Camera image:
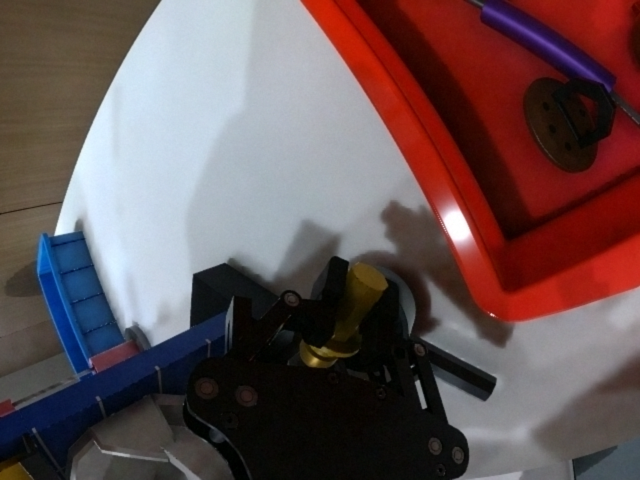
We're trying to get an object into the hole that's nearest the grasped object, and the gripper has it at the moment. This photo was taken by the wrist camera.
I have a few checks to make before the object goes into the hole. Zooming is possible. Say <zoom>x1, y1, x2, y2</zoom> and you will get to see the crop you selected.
<zoom>210, 210, 430, 430</zoom>
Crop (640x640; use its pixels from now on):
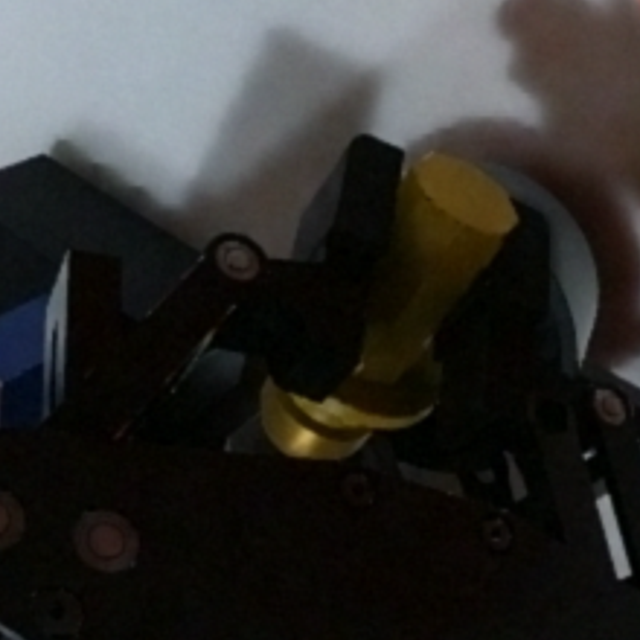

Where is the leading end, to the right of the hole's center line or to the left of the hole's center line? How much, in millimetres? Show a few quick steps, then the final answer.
Leading end at (303, 427), hole at (319, 464)
Gap along the axis ≈ 7.7 mm
Pushed straight in, it lands at (292, 459)
Its miss has a component of 27.1 px to the left
Scale that way ≈ 6.04 px/mm
Offset = 27.1 / 6.04 = 4.5 mm
Answer: Left, 4.5 mm

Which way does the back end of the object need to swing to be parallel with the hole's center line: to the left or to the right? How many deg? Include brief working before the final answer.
Leading end at (303, 427)
50 mm back along its center line: (459, 203)
If it were straight, that would be at (394, 159)
The difference has a component of 75.2 px to the right
At about 7.52 px/mm, that's 75.2 / 7.52 = 10.0 mm
Its back end leans asin(10.0 / 50) = 12° that way, so its leading end points to the left
Answer: Left, 12 degrees

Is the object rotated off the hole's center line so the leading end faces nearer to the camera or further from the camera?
Further

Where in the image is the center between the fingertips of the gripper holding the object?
(423, 222)

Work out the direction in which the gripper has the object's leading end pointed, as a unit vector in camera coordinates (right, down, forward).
[-0.42, 0.78, 0.46]

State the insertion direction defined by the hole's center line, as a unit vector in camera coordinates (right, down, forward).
[-0.25, 0.89, 0.37]
